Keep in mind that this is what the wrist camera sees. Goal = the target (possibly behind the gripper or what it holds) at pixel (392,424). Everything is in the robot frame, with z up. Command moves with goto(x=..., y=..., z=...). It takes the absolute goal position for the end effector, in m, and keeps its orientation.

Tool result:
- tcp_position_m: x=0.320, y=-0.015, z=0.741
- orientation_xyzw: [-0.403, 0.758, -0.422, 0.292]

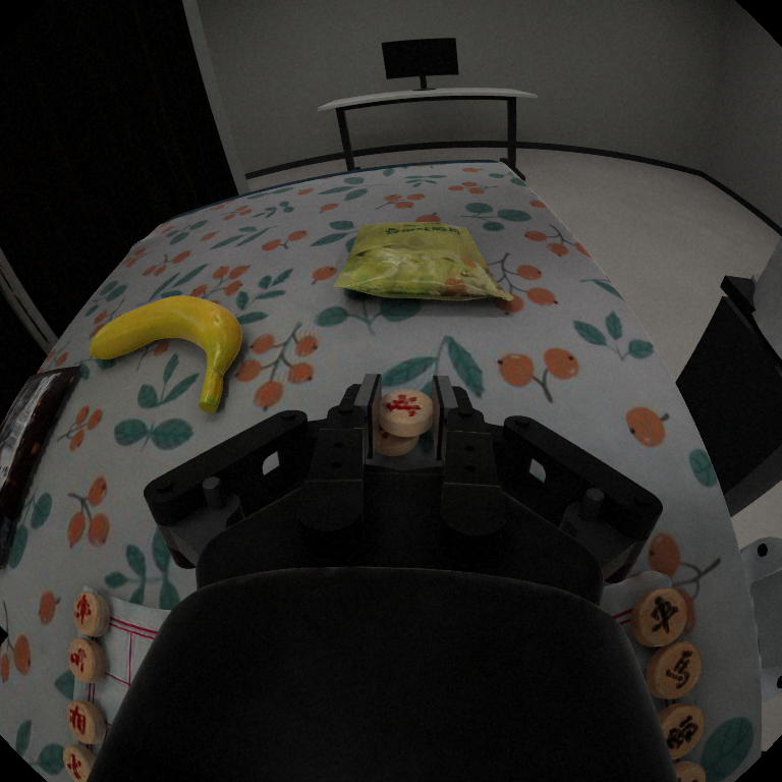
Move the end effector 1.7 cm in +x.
goto(x=0.337, y=-0.015, z=0.741)
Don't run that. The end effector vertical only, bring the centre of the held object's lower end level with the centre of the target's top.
goto(x=0.320, y=-0.015, z=0.735)
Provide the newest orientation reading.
[-0.403, 0.758, -0.422, 0.292]
